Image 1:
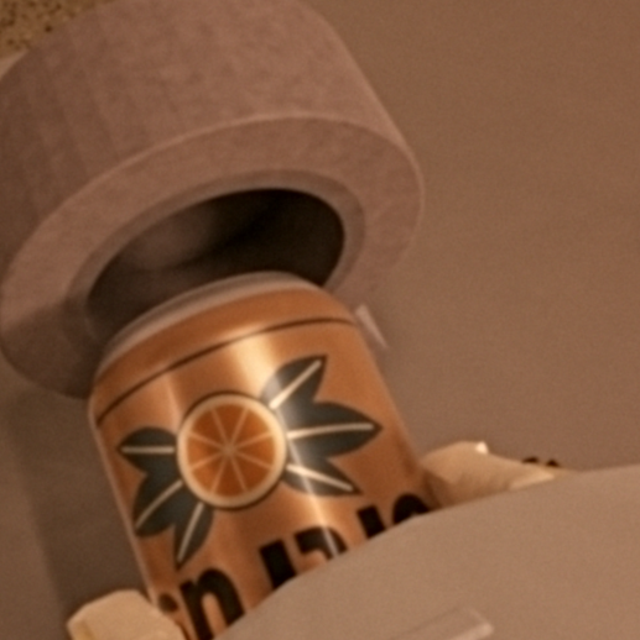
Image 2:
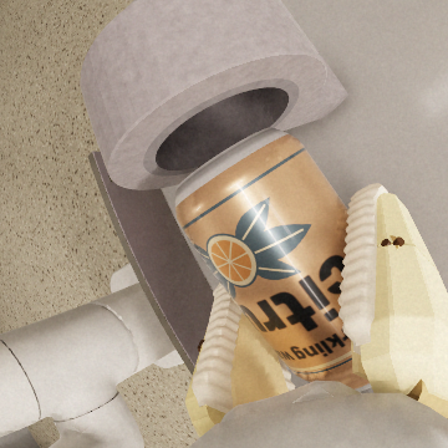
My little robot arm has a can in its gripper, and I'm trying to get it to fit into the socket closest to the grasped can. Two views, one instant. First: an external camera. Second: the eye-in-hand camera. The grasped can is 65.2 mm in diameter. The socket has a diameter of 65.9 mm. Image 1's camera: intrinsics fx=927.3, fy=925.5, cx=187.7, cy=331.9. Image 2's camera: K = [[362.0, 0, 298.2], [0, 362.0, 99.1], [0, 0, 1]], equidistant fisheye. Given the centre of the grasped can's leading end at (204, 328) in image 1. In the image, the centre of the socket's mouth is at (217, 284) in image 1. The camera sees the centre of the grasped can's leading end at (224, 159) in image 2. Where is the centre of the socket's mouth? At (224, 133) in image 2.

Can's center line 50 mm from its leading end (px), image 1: (285, 527)
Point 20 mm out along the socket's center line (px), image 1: (247, 351)
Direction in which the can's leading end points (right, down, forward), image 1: [-0.35, -0.87, 0.34]
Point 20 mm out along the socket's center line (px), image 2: (245, 172)
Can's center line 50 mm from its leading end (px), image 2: (288, 251)
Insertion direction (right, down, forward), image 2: [-0.51, -0.80, 0.31]
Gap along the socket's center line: 9 mm
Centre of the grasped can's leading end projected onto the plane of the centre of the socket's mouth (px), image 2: (215, 141)
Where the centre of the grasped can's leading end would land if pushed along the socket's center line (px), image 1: (191, 297)

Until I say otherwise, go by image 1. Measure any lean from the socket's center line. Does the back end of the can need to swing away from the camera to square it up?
No

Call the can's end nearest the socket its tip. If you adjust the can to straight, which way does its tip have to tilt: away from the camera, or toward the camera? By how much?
Away from the camera, 10 degrees
